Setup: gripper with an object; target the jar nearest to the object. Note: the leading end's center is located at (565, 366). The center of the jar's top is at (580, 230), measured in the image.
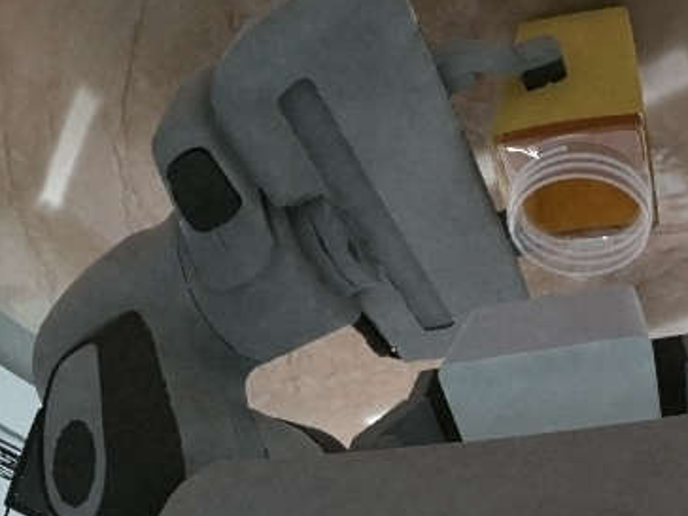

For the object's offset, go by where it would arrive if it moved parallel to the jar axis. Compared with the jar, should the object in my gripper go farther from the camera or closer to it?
It should go closer to the camera.
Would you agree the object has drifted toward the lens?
No
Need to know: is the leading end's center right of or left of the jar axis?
Left
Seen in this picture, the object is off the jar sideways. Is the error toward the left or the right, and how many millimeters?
Toward the left, 3.1 mm
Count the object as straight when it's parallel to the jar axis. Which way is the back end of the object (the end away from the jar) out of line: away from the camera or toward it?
Toward it
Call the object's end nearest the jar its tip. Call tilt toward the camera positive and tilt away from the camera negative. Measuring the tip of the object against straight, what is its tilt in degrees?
-24.7°
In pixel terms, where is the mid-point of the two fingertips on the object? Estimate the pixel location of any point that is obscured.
(560, 368)
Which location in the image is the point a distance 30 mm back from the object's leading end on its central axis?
(561, 426)
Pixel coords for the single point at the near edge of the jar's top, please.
(582, 174)
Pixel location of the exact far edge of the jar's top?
(578, 277)
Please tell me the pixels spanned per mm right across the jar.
3.0
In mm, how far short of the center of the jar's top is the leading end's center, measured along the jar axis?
42.5 mm
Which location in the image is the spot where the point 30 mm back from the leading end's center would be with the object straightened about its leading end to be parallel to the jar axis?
(561, 453)
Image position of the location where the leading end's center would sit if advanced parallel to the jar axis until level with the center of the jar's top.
(570, 267)
